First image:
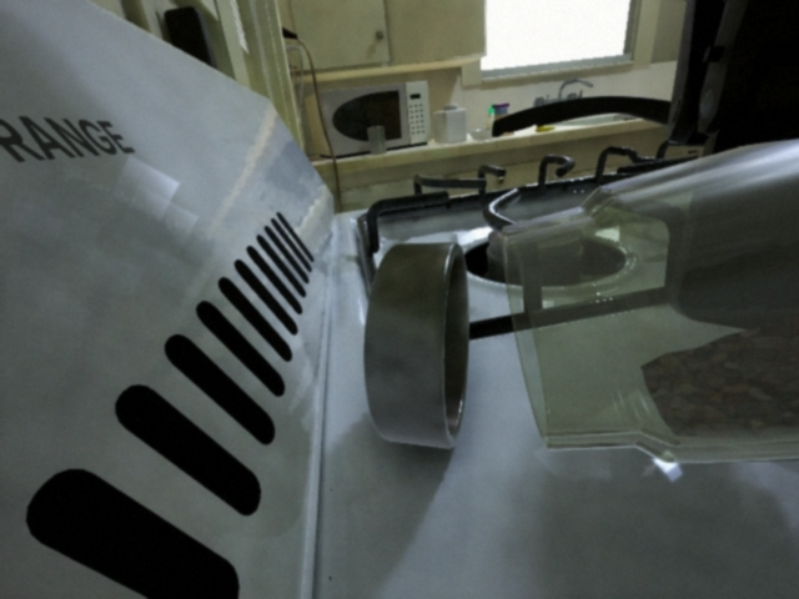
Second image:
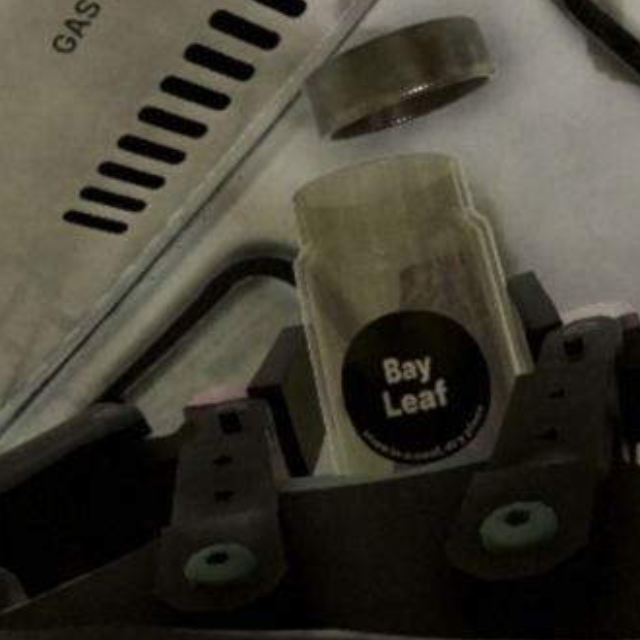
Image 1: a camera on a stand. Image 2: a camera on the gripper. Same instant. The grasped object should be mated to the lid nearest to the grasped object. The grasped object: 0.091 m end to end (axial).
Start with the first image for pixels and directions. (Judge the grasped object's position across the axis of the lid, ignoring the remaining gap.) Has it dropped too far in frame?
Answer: No

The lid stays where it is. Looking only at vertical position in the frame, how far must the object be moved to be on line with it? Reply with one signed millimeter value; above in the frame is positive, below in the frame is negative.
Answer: -2.3 mm

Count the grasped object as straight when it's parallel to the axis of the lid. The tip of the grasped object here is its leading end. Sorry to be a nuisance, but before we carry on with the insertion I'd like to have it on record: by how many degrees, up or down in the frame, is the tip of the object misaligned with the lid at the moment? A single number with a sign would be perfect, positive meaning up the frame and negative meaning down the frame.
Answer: -11°

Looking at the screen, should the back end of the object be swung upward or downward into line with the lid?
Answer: downward

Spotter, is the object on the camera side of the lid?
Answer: Yes

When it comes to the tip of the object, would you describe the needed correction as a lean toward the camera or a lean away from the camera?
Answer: Toward

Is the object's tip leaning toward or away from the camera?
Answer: It's leaning away from the camera.
